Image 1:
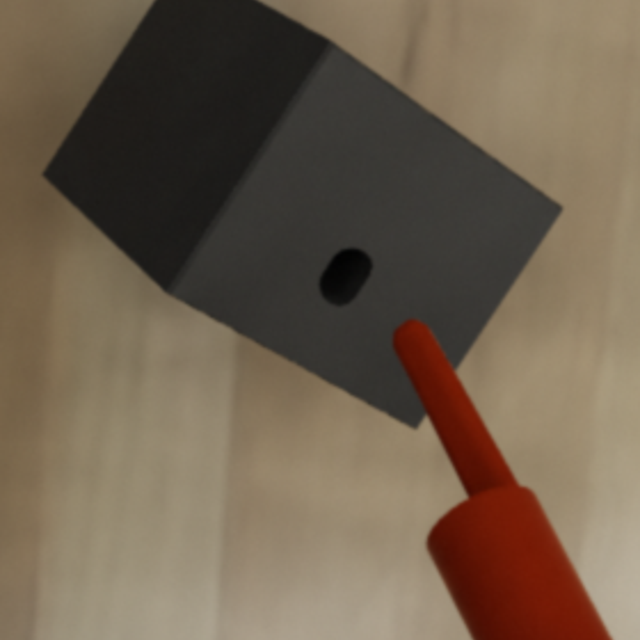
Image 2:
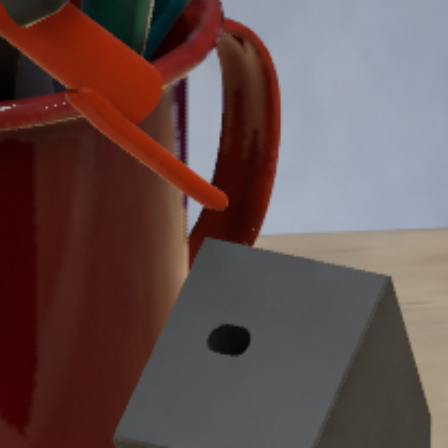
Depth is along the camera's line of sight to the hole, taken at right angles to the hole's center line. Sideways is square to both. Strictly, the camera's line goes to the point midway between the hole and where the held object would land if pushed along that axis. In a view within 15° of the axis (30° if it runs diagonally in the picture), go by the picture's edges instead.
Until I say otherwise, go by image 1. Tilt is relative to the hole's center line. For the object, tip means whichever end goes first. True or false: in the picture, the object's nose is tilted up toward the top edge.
True
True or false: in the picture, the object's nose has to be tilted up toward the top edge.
False
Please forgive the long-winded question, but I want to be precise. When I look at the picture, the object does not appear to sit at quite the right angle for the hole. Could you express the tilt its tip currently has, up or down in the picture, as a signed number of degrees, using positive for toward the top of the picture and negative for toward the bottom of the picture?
+20°
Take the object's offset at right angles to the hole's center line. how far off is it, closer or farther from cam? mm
closer, 7.6 mm
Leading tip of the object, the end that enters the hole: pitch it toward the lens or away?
Away
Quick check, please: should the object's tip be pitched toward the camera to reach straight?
No
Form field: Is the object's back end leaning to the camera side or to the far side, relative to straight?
The back end leans 15° to the far side.
